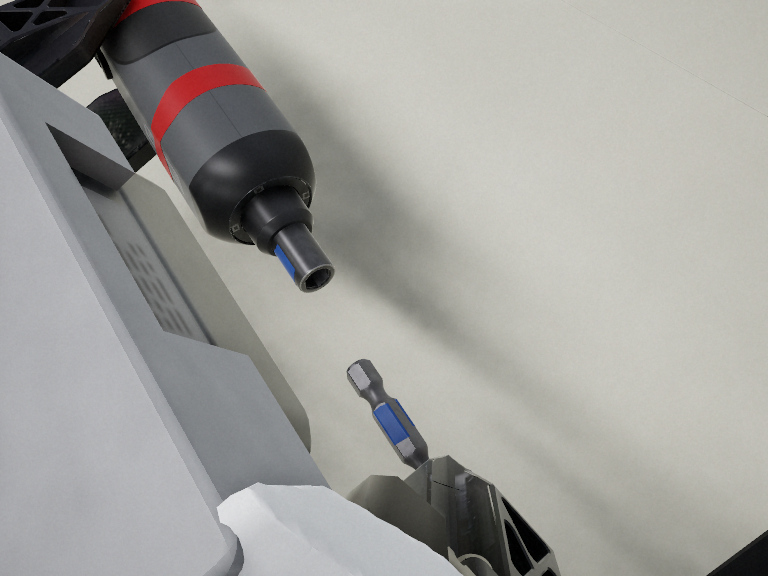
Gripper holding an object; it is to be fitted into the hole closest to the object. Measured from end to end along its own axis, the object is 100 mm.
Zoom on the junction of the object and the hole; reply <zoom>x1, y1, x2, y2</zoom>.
<zoom>230, 180, 510, 460</zoom>
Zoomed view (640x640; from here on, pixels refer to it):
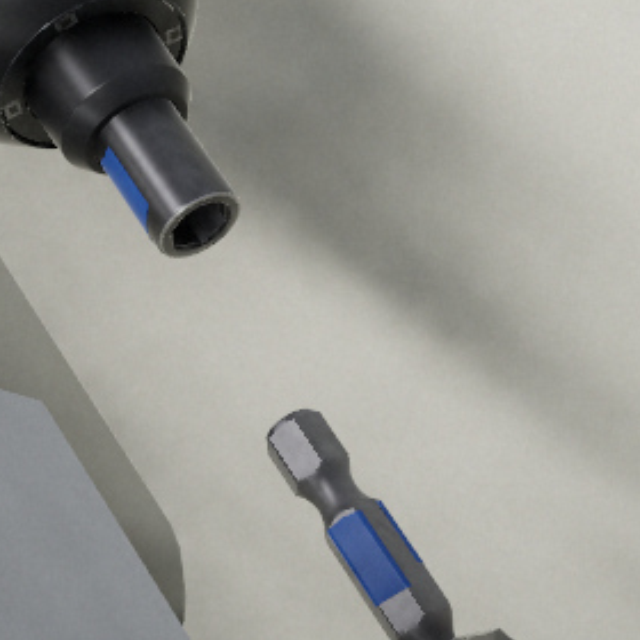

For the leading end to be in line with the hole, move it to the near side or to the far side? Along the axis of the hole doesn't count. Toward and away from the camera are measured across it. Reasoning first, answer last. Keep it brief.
Leading end at (288,424), hole at (200,226)
Gap along the axis ≈ 22.7 mm
Pushed straight in, it lands at (182,266)
Its miss has a component of 23.3 px to the far side
Scale that way ≈ 4.54 px/mm
Offset = 23.3 / 4.54 = 5.1 mm
So: near side

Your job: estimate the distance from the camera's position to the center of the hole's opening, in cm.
19.0 cm
